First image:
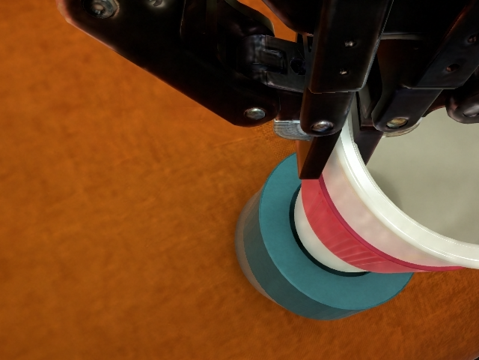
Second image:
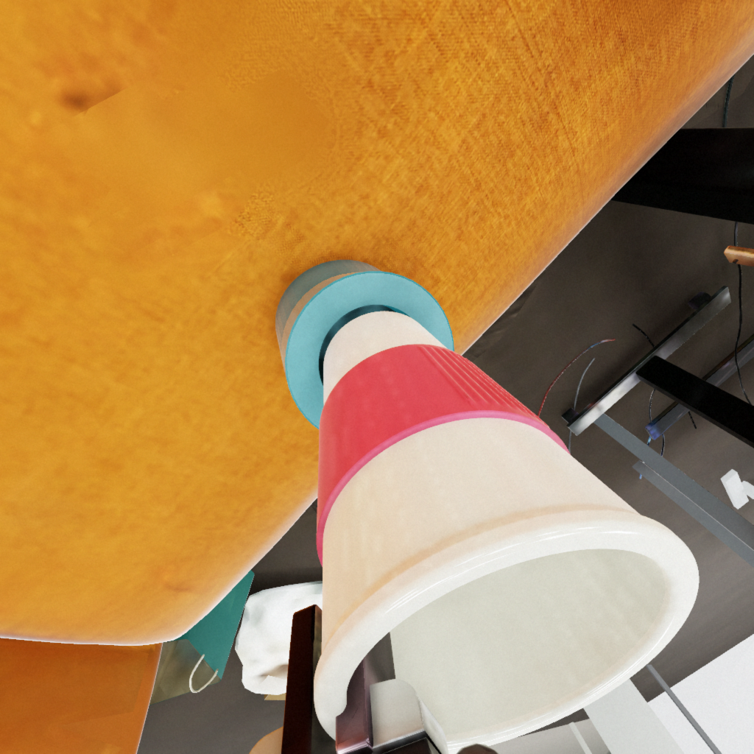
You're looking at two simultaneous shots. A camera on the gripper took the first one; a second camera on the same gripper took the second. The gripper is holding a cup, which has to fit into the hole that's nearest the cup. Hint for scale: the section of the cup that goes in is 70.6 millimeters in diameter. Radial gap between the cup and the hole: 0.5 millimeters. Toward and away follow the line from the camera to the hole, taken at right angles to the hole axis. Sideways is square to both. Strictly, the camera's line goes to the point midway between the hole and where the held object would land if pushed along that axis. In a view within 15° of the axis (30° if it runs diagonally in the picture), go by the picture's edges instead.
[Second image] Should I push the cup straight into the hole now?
No. Swing the cup's rear end 6° right and 13° up in the image, pivoting on its leading end. Then guide it straight in.
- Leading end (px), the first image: (348, 216)
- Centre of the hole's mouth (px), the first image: (342, 221)
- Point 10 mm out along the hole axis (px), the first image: (349, 215)
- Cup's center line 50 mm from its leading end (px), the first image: (372, 198)
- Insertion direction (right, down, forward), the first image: [-0.22, 0.41, 0.89]
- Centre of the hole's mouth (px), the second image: (375, 362)
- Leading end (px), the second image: (380, 365)
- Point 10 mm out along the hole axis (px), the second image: (380, 366)
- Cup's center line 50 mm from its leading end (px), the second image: (399, 410)
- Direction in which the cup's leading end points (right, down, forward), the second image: [-0.18, -0.46, 0.87]
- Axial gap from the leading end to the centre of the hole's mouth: 8.2 mm
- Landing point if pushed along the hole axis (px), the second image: (376, 362)
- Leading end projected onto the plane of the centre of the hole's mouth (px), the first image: (343, 221)
